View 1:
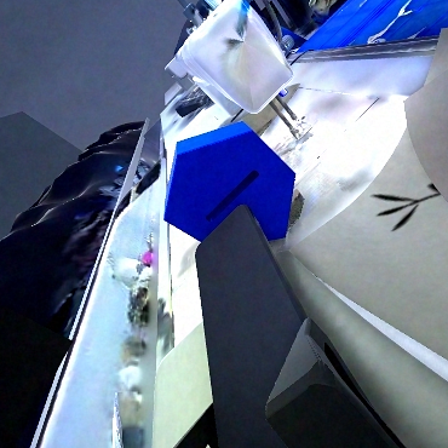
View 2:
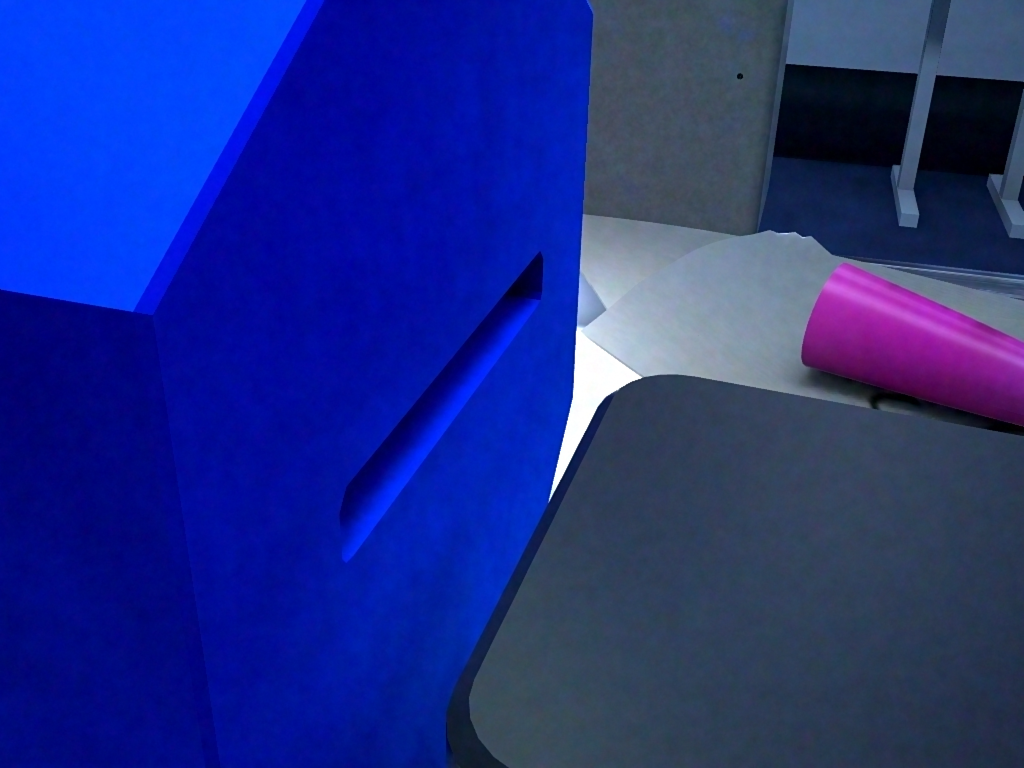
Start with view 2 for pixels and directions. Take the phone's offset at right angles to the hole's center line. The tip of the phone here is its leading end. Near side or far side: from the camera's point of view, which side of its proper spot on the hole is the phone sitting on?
Near side

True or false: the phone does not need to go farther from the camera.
False

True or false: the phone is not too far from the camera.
True

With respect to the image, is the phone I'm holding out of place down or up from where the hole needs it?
down
